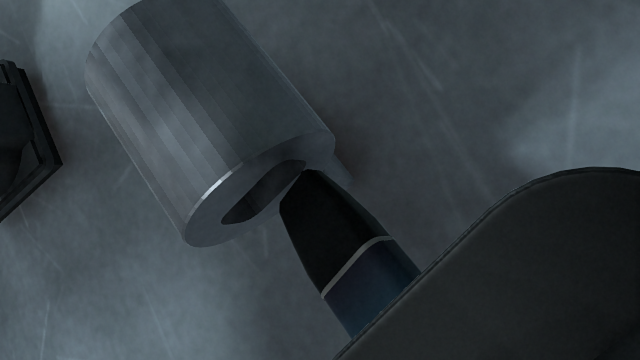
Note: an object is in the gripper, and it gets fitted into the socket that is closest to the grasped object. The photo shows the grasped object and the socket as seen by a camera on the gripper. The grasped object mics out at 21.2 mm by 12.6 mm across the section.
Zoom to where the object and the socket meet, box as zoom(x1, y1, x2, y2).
zoom(150, 100, 400, 350)
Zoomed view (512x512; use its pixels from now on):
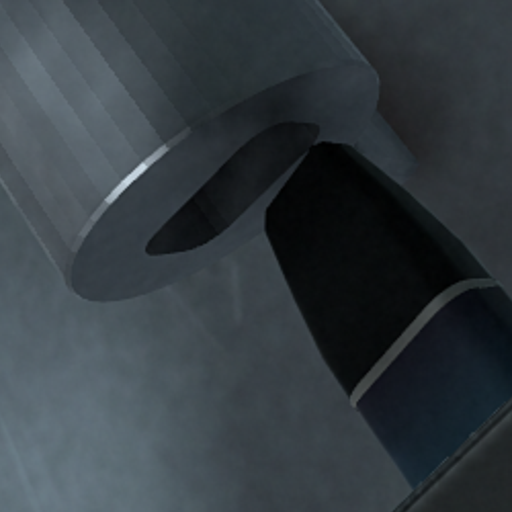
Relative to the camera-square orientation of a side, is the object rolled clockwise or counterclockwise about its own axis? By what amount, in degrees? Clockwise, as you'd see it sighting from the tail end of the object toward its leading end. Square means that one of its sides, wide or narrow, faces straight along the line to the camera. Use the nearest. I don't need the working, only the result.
Counterclockwise, 30 degrees
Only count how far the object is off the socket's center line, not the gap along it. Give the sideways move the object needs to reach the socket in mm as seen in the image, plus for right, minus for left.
-7.4 mm
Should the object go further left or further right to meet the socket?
left
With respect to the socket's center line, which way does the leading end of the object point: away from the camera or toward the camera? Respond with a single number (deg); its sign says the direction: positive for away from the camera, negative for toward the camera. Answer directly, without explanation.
13
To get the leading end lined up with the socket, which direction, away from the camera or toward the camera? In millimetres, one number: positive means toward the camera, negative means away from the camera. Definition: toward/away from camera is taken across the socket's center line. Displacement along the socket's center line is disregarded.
3.8
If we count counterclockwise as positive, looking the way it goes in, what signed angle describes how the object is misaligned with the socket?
7°
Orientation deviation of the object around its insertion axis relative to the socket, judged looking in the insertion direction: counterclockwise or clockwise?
counterclockwise
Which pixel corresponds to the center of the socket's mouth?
[234, 190]
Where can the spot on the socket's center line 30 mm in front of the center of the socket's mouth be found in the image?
[379, 390]
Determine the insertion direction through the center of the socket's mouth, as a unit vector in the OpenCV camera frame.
[-0.59, -0.76, 0.28]
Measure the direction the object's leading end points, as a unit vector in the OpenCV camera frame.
[-0.55, -0.68, 0.49]
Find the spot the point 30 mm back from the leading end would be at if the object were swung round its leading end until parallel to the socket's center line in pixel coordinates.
[445, 372]
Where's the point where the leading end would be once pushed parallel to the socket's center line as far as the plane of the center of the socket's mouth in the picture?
[287, 163]
